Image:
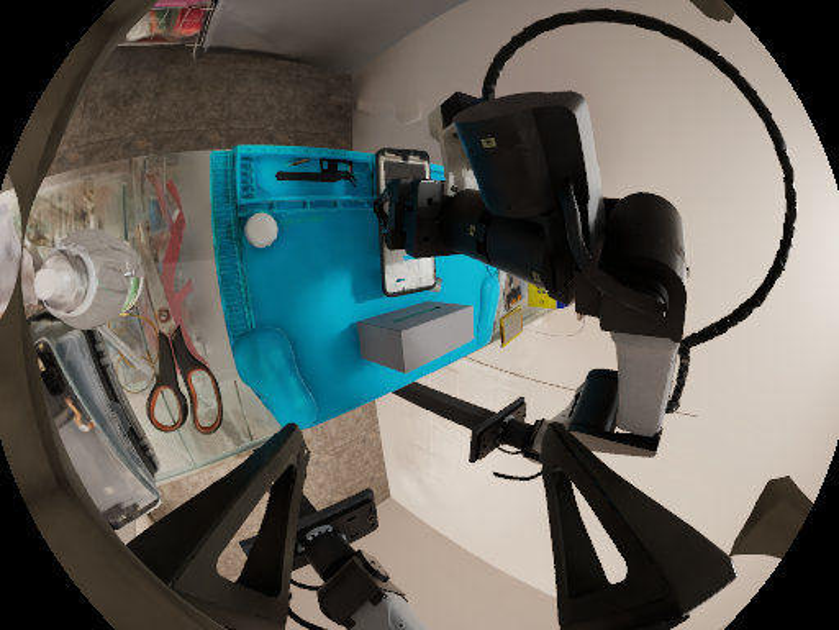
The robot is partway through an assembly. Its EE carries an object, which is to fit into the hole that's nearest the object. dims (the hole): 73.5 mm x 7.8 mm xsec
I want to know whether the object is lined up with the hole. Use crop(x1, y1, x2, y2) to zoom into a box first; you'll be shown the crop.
crop(300, 100, 540, 340)
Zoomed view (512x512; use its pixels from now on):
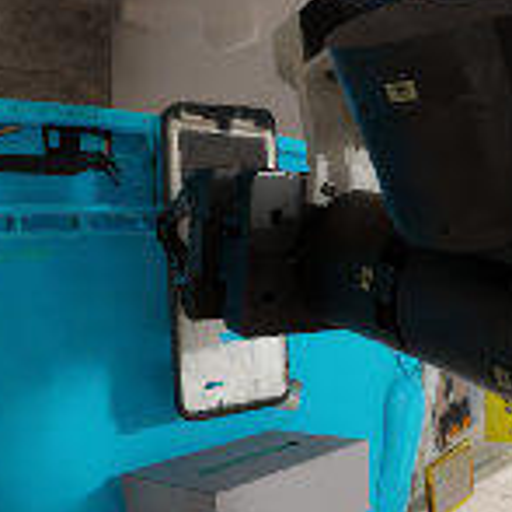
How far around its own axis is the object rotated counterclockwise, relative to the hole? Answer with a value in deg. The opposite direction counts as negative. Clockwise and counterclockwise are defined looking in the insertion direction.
-10
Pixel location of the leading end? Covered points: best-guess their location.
[236, 413]
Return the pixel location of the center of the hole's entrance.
[252, 456]
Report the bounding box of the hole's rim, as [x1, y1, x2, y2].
[199, 442, 299, 473]
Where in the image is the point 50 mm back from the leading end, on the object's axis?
[229, 320]
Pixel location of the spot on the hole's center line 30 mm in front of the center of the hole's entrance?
[248, 402]
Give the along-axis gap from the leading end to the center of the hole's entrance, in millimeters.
25 mm
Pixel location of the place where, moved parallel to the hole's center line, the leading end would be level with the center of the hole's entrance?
[239, 458]
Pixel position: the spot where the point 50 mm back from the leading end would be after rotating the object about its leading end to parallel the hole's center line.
[229, 320]
